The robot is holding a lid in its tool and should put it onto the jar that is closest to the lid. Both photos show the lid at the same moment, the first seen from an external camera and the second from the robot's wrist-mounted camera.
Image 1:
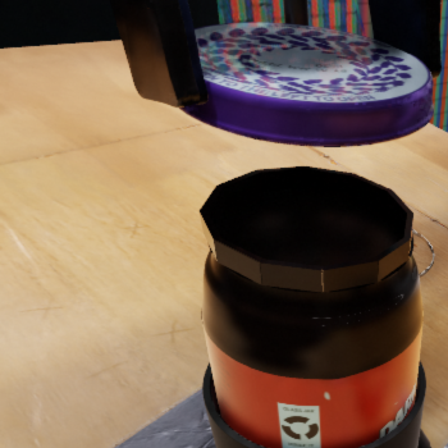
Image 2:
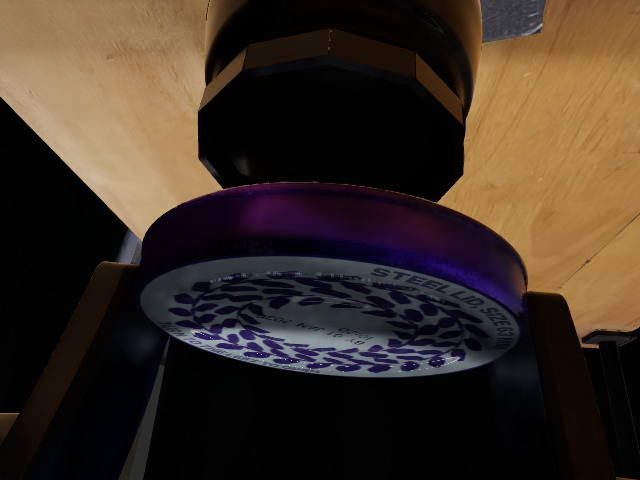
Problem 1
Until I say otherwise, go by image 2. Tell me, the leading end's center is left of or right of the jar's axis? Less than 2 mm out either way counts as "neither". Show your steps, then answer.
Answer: Leading end at (329, 288), jar at (328, 166)
Gap along the axis ≈ 31.2 mm
Pushed straight on, it lands at (340, 155)
Its miss has a component of 11.2 px right
Scale that way ≈ 4.46 px/mm
Offset = 11.2 / 4.46 = 2.5 mm
So: right
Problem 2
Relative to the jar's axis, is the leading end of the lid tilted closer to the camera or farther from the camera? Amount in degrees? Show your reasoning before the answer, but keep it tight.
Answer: If it were straight, the lid would be seen about 69° from end-on
It's seen about 68° from end-on
Its tail end leans 69 - 68 = 1° closer to the camera, so its leading end points farther from the camera
So: farther, 1 degree
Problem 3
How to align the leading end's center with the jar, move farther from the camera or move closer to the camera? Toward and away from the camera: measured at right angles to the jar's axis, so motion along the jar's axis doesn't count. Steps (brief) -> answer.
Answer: Image 2: leading end at (329, 288), jar at (328, 166)
Image 1: leading end at (308, 95), jar at (312, 211)
Let g be the gap along the axis, d the offset away from image 2's camera, and s the offset to the right in image 2
s ≈ 2.5 mm
In image 2 it looks 22.1 mm out along the axis: 0.8 g + 0.6 d - 0.01 s = 22.1
In image 1 it looks 29.8 mm out along the axis: 0.87 g - 0.42 d + 0.25 s = 29.8
Solving: g = 31.2 mm, d = -4.8 mm
So: farther
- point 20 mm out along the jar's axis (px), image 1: (310, 145)
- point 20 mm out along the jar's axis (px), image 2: (320, 244)
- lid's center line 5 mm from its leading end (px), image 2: (327, 314)
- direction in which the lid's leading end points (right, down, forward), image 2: [0.09, -0.87, 0.48]
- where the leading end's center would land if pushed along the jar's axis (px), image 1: (312, 203)
